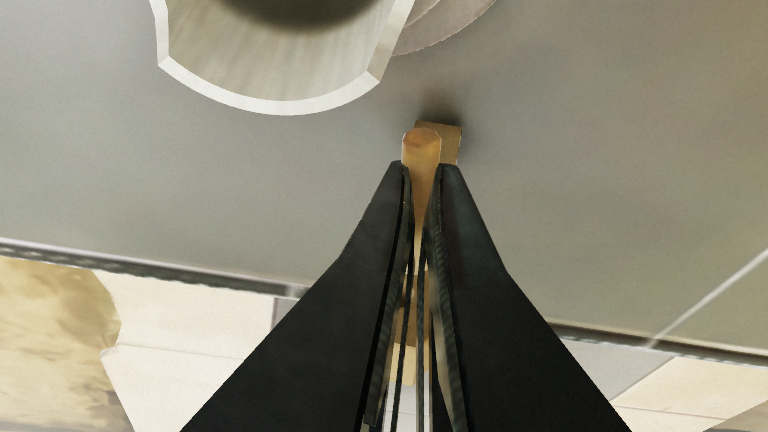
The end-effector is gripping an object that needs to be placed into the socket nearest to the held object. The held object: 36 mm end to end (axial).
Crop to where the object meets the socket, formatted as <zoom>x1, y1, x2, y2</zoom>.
<zoom>330, 150, 560, 380</zoom>
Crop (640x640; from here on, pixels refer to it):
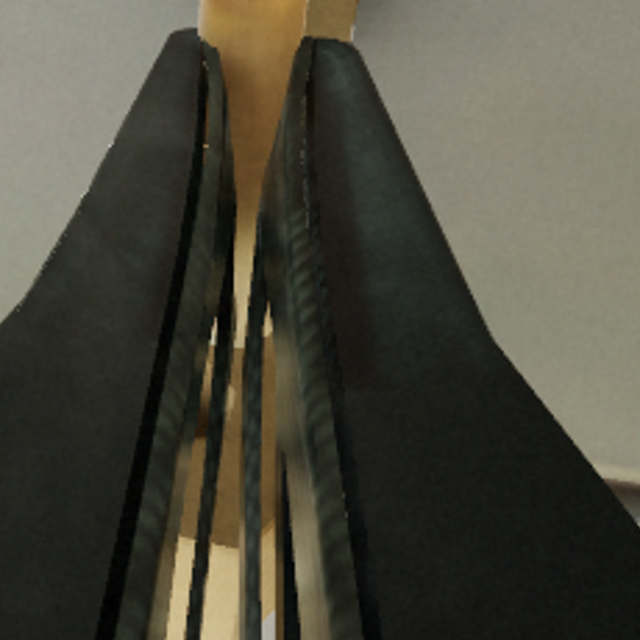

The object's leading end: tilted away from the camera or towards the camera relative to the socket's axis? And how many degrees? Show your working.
If it were straight, the object would be seen about 36° from end-on
It's seen about 41° from end-on
Its back end leans 41 - 36 = 5° away from the camera, so its leading end points towards the camera
Answer: 5° towards

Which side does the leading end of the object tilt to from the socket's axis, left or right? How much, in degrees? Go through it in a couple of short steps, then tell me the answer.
Leading end at (230, 321)
30 mm back along its center line: (251, 36)
If it were straight, that would be at (256, 62)
The difference has a component of 6.7 px left
At about 14.64 px/mm, that's 6.7 / 14.64 = 0.5 mm
Its back end leans asin(0.5 / 30) = 1° that way, so its leading end points right
Answer: 1° right

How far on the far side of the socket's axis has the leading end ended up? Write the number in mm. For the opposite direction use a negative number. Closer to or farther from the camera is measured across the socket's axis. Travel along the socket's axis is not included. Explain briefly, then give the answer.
Leading end at (230, 321), socket at (184, 396)
Gap along the axis ≈ 16.4 mm
Pushed straight in, it lands at (220, 425)
Its miss has a component of 25.1 px towards the camera
Scale that way ≈ 9.21 px/mm
Offset = 25.1 / 9.21 = 2.7 mm
Answer: -2.7
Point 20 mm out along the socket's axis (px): (192, 265)
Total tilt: 5°
